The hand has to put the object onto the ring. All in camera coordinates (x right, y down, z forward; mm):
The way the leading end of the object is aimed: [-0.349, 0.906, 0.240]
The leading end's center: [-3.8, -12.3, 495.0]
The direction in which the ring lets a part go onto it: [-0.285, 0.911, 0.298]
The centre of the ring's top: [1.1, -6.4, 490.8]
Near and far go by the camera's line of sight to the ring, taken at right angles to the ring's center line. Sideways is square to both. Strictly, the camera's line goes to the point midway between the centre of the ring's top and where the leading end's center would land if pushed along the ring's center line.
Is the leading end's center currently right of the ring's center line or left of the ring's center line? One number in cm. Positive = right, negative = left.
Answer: -0.64
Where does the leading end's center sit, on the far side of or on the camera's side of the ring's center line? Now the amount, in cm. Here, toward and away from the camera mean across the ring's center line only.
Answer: 0.53 cm to the far side
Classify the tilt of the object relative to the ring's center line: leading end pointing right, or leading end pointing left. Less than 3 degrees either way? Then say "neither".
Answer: left
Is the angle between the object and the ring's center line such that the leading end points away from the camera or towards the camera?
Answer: towards
